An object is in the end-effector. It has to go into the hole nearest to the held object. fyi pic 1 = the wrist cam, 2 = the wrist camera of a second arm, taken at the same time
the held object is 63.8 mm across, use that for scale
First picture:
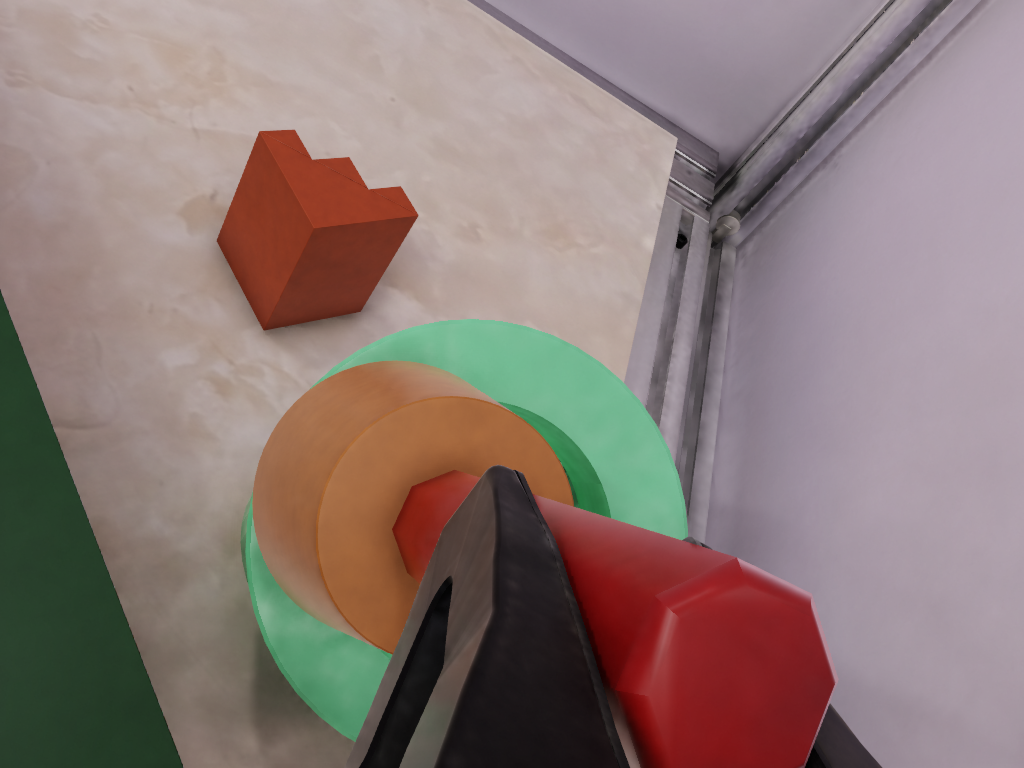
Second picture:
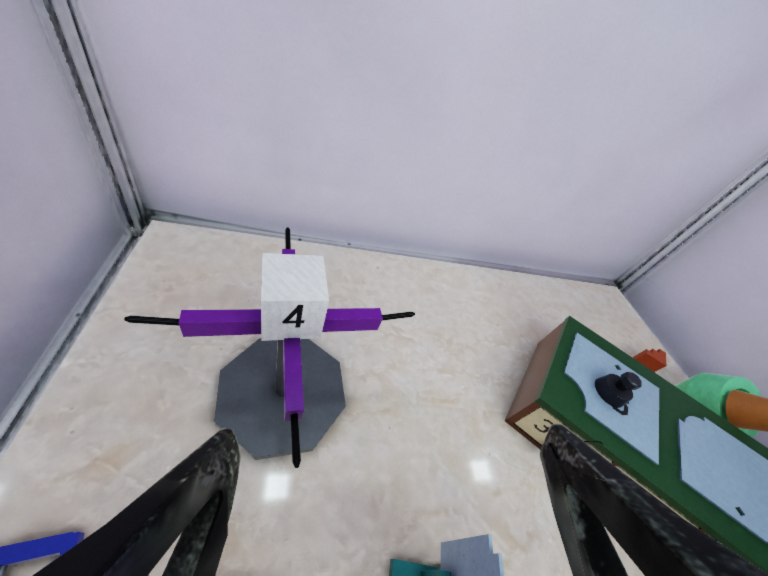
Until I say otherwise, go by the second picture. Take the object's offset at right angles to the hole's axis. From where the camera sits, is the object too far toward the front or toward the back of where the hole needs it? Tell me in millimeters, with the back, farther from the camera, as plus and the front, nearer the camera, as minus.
-22.1 mm
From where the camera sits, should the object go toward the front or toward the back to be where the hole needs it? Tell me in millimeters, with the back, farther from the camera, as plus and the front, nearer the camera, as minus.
+22.1 mm
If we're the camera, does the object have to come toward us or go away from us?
away from us
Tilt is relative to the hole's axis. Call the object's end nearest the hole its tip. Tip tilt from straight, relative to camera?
8° toward the camera.
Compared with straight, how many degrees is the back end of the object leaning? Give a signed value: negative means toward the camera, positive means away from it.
+8°
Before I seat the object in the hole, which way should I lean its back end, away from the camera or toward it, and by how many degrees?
Toward the camera, by 8 degrees.
